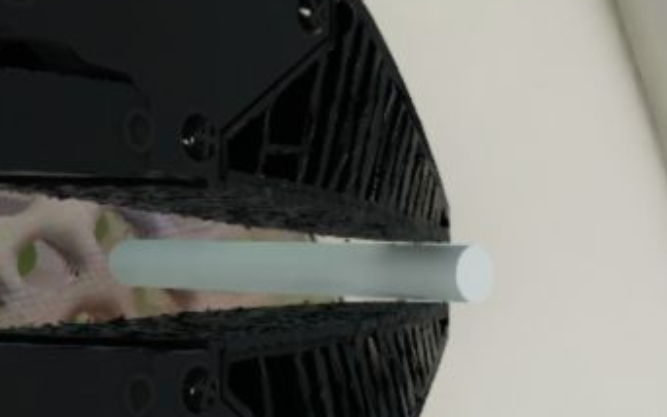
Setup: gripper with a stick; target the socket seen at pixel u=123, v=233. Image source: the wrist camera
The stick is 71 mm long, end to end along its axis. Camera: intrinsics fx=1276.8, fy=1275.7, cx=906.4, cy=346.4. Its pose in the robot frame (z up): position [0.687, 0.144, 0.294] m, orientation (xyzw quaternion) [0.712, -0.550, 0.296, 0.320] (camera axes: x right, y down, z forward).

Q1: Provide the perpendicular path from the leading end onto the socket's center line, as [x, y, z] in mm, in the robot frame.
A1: [4.7, 0.5, 0.0]
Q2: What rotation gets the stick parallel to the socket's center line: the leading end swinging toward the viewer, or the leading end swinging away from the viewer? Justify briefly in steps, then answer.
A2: Leading end at (127,263)
50 mm back along its center line: (365,270)
If it were straight, that would be at (266,293)
The difference has a component of 100.9 px away from the viewer
At about 6.6 px/mm, that's 100.9 / 6.6 = 15.3 mm
Its rear end leans asin(15.3 / 50) = 18° that way, so its leading end points toward the viewer
Answer: Away
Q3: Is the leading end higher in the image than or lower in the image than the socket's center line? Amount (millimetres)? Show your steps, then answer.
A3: Leading end at (127,263), socket at (123,233)
Gap along the axis ≈ 3.7 mm
Pushed straight in, it lands at (119,261)
Its miss has a component of 28.0 px toward the bottom of the picture
Scale that way ≈ 5.9 px/mm
Offset = 28.0 / 5.9 = 4.7 mm
Answer: Lower, 4.7 mm
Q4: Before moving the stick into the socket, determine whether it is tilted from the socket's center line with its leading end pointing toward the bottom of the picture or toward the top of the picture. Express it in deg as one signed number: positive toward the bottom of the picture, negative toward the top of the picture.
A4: +7
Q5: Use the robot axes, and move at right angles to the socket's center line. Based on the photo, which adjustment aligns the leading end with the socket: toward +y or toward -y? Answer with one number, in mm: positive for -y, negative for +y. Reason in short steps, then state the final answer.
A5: Move toward the bottom of the picture ≈ -4.7 mm, along [-1.00, -0.03, 0.00]
Move away from the viewer ≈ -0.3 mm, along [0.03, -1.00, 0.00]
y: -4.7 × -0.03 + -0.3 × -1.0 = 0.4 mm
Answer: -0.4
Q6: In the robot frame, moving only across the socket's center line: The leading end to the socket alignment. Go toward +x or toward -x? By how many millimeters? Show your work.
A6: Move toward the bottom of the picture ≈ -4.7 mm, along [-1.00, -0.03, 0.00]
Move away from the viewer ≈ -0.3 mm, along [0.03, -1.00, 0.00]
x: -4.7 × -1.0 + -0.3 × 0.03 = 4.7 mm
Answer: +x, 4.7 mm
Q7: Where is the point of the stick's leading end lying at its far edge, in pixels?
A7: (148,268)
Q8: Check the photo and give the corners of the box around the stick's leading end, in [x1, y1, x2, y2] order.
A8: [106, 239, 148, 286]
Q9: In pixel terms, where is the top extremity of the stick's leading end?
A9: (131,239)
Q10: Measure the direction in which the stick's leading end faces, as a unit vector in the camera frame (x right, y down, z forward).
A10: [-0.94, -0.05, 0.34]
